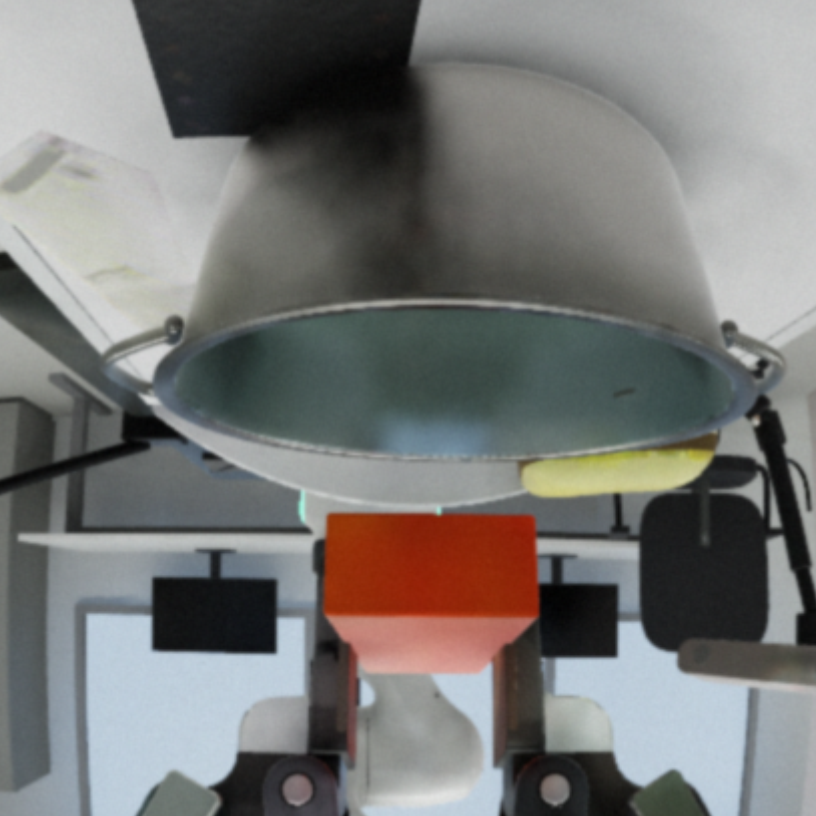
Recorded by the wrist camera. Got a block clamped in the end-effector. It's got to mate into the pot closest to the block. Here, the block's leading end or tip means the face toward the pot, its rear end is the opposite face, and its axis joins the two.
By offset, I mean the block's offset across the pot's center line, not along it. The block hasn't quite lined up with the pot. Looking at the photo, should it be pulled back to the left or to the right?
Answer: It should be pulled back to the right.
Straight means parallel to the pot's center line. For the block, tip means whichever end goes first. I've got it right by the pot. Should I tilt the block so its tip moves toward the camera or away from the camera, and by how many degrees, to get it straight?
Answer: Tip toward the camera, 11°
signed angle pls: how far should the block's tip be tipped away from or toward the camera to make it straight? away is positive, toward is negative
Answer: -11°
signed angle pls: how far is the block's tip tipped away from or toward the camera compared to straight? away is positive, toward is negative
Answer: +11°
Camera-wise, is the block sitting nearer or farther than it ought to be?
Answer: nearer
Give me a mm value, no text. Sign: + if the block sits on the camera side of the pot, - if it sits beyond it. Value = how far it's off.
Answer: 7.0
